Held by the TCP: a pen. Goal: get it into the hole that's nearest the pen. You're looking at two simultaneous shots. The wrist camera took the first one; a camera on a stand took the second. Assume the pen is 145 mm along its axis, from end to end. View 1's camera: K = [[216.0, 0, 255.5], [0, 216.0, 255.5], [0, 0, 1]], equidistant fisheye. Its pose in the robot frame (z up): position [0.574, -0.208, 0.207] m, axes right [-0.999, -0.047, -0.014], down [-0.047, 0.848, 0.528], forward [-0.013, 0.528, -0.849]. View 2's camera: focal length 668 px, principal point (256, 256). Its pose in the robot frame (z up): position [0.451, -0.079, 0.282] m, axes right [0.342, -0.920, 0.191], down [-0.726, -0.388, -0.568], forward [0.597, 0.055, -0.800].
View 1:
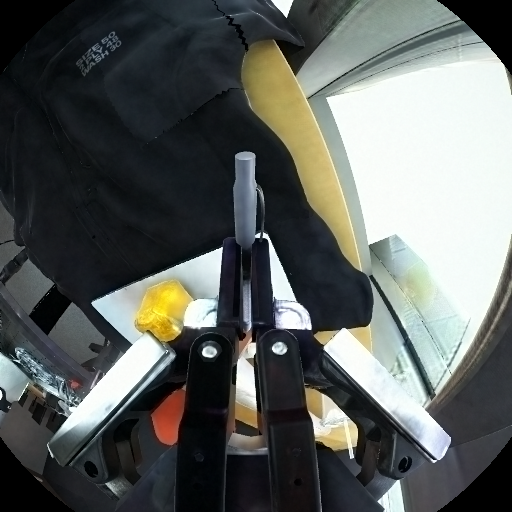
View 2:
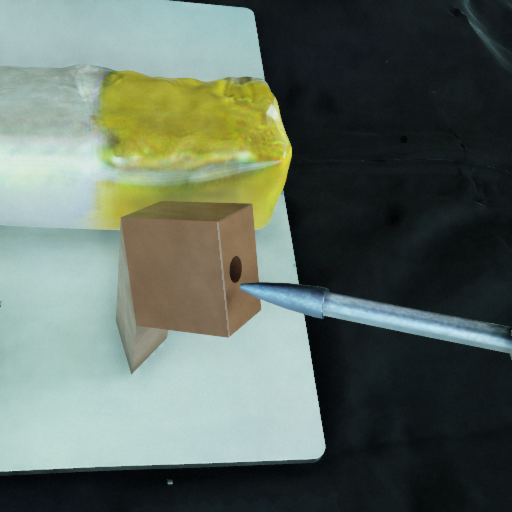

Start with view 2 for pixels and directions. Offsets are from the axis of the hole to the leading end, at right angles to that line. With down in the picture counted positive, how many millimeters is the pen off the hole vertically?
5.6 mm
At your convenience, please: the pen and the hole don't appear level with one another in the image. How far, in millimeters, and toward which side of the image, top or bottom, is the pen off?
Toward the bottom, 5.6 mm
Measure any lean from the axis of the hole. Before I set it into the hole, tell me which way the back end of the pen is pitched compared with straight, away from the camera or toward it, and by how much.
Away from the camera by 7.8°
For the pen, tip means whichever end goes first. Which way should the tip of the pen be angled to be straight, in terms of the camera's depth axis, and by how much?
Away from the camera, 7.8°
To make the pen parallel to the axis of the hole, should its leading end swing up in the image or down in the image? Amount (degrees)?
5.8° down
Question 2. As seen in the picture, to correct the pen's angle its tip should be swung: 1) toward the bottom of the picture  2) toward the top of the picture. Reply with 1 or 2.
1
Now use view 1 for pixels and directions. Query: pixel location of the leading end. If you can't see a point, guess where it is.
(246, 330)
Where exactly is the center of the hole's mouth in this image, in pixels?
(241, 334)
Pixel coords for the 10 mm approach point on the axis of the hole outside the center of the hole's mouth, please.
(240, 332)
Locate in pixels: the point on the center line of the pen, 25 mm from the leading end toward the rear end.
(246, 319)
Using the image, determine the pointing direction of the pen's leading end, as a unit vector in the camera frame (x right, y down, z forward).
[-0.03, 0.62, 0.78]
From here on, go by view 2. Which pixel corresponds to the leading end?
(240, 286)
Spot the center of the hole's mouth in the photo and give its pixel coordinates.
(235, 269)
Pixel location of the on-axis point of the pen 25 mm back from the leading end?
(312, 300)
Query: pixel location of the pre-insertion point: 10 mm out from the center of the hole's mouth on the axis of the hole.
(262, 271)
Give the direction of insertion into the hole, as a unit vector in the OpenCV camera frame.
[-0.90, -0.06, 0.44]
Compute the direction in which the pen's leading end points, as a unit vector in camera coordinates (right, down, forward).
[-0.93, -0.17, 0.32]
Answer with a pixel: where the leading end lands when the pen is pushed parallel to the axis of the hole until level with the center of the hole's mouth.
(233, 285)
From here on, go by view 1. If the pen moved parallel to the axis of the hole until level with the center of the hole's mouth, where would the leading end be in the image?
(246, 331)
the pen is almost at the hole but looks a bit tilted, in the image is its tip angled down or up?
its tip is angled down.
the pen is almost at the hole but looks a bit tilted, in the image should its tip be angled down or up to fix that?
its tip should be angled up.
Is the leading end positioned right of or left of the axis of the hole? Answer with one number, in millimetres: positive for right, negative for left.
4.8
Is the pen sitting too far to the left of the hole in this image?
No
